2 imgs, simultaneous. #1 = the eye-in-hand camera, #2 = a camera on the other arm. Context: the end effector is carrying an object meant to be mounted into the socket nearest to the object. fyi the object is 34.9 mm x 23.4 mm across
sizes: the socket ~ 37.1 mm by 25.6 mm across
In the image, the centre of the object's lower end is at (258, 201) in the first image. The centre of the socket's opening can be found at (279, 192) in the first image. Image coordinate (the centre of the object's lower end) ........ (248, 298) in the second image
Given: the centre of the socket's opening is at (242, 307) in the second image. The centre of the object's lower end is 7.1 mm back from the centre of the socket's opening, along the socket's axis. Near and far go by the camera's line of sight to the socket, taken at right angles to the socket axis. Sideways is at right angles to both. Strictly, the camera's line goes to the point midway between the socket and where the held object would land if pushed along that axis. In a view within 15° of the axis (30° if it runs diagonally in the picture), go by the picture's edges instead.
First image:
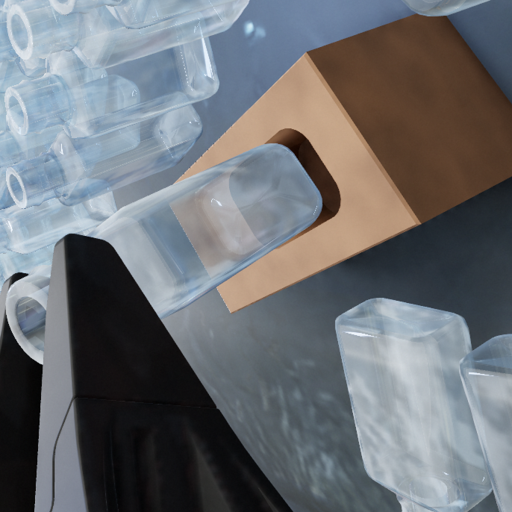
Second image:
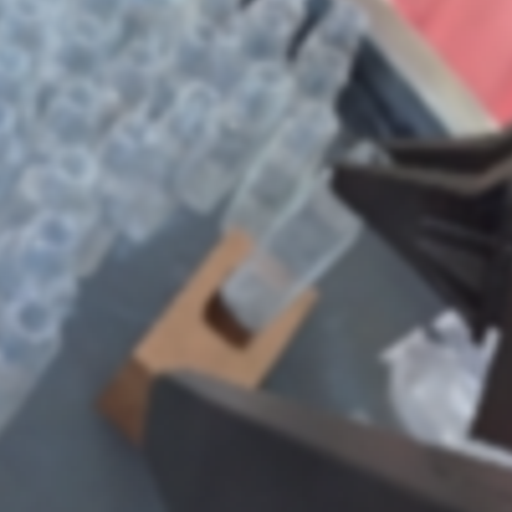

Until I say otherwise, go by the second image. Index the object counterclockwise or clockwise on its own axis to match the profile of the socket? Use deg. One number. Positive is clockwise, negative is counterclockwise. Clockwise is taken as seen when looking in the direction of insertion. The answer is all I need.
-2
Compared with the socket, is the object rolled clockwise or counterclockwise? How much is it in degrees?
2° clockwise
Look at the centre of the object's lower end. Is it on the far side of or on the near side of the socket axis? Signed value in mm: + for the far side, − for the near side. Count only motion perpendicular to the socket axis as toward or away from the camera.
-0.4
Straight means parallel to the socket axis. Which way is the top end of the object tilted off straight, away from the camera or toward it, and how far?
Away from the camera, 16 degrees
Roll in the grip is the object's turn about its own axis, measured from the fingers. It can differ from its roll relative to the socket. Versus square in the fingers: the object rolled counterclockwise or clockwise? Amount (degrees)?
1° counterclockwise
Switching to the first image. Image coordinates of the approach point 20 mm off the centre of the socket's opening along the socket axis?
(222, 217)
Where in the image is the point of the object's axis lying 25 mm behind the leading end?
(204, 231)
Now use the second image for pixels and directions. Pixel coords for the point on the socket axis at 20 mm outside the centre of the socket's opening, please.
(263, 281)
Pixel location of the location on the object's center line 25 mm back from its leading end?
(286, 259)
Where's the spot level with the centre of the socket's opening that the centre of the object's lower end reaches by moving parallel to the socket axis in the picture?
(241, 307)
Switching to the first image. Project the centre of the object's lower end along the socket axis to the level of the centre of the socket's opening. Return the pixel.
(278, 192)
